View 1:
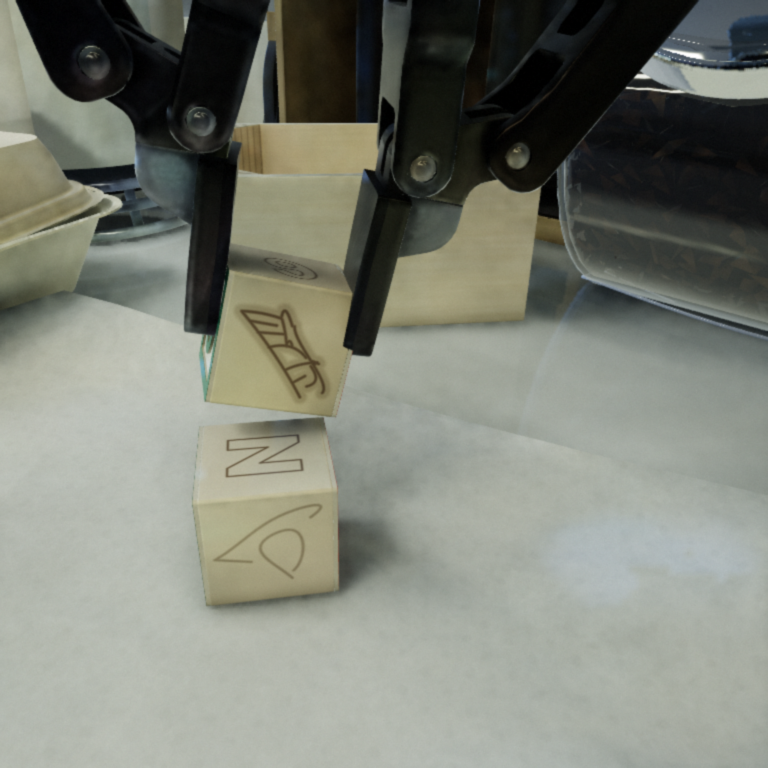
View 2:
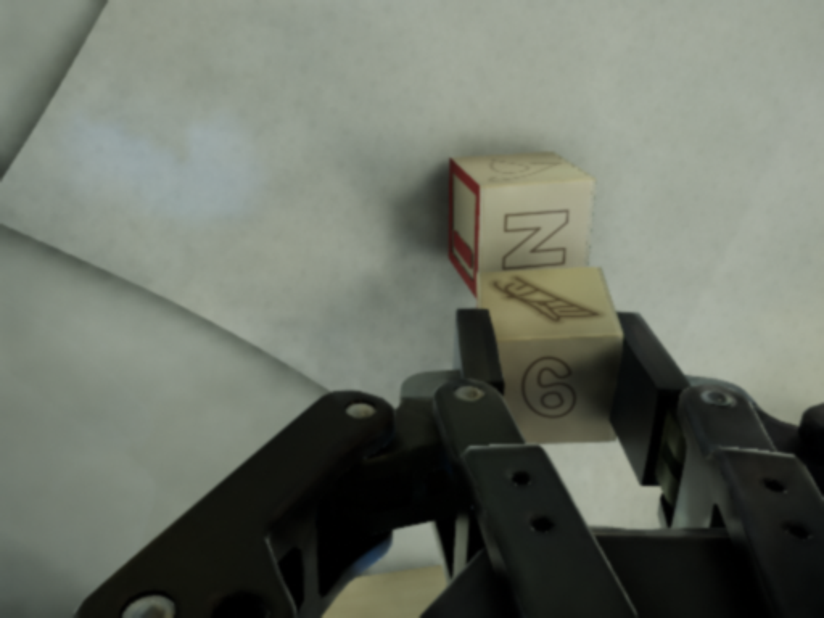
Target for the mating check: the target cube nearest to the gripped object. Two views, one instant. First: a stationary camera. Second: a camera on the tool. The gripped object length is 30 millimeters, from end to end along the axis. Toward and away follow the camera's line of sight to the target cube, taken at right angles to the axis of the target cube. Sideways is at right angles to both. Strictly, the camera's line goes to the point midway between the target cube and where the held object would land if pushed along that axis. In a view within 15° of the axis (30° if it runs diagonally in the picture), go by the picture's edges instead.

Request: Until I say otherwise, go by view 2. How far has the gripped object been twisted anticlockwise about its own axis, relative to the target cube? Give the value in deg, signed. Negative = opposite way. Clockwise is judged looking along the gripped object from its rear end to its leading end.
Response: 5
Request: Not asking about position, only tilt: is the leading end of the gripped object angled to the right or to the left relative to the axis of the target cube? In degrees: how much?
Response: right, 15 deg
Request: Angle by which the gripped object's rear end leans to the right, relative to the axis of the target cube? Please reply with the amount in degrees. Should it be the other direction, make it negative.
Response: -15
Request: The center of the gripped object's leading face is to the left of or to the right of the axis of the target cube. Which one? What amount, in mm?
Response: left, 13 mm
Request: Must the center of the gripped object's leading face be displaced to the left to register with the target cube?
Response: no
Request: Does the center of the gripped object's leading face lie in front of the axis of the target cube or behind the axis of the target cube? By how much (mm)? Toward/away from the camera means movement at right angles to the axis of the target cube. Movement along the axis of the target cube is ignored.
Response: behind, 13 mm
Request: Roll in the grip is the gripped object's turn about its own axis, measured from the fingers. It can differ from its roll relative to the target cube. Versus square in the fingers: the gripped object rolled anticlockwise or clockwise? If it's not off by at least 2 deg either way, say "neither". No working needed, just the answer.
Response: anticlockwise
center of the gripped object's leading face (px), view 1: [264, 385]
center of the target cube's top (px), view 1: [264, 454]
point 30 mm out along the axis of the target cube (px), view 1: [255, 332]
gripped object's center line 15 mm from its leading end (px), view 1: [276, 327]
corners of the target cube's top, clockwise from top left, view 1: [199, 424], [323, 415], [338, 489], [191, 502]
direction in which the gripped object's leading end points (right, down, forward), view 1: [-0.25, 0.91, 0.33]
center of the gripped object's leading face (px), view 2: [537, 320]
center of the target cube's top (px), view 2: [535, 240]
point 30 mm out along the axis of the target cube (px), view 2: [584, 287]
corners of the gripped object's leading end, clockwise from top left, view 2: [475, 271], [600, 265], [595, 365], [480, 369]
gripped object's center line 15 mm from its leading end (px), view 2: [543, 354]
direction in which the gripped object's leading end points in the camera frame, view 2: [0.05, -0.53, 0.85]
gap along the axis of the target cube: 8 mm
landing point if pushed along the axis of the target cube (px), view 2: [527, 307]
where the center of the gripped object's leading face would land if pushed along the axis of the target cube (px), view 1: [265, 412]
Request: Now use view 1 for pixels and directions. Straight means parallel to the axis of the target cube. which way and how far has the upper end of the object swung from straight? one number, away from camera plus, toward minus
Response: +6°
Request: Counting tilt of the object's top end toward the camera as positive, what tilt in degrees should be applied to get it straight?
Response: 6°
